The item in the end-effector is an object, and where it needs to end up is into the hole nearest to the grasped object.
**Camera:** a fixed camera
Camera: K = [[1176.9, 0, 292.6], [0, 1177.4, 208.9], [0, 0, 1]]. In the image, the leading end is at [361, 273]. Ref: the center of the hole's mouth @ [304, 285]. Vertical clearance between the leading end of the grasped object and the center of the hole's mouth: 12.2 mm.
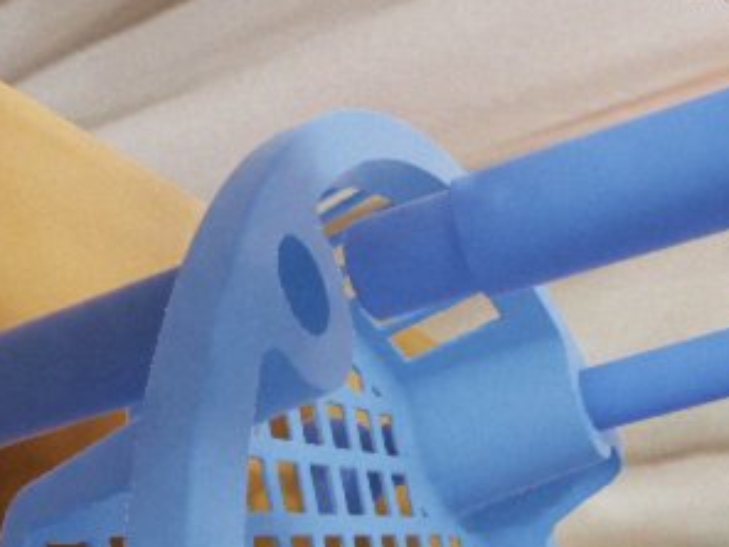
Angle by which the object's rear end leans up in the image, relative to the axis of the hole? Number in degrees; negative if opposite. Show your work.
Leading end at [361, 273]
50 mm back along its center line: [650, 182]
If it were straight, that would be at [647, 176]
The difference has a component of 7.8 px down in the image
At about 6.39 px/mm, that's 7.8 / 6.39 = 1.2 mm
Its rear end leans asin(1.2 / 50) = 1° that way, so its leading end points up in the image
Answer: -1
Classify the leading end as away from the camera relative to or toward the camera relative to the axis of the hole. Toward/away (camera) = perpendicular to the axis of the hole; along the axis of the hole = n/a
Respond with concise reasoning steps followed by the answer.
Leading end at [361, 273], hole at [304, 285]
Gap along the axis ≈ 12.2 mm
Pushed straight in, it lands at [300, 294]
Its miss has a component of 6.3 px toward the camera
Scale that way ≈ 2.19 px/mm
Offset = 6.3 / 2.19 = 2.9 mm
Answer: toward
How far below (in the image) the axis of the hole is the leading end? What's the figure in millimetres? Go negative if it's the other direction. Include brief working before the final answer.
Leading end at [361, 273], hole at [304, 285]
Gap along the axis ≈ 12.2 mm
Pushed straight in, it lands at [300, 294]
Its miss has a component of 7.2 px down in the image
Scale that way ≈ 5.66 px/mm
Offset = 7.2 / 5.66 = 1.3 mm
Answer: 1.3
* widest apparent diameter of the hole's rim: 105 px
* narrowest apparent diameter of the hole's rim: 40 px
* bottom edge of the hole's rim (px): [321, 335]
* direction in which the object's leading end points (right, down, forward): [-0.89, 0.30, 0.33]
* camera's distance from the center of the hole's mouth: 21.0 cm
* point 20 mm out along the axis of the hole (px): [405, 250]
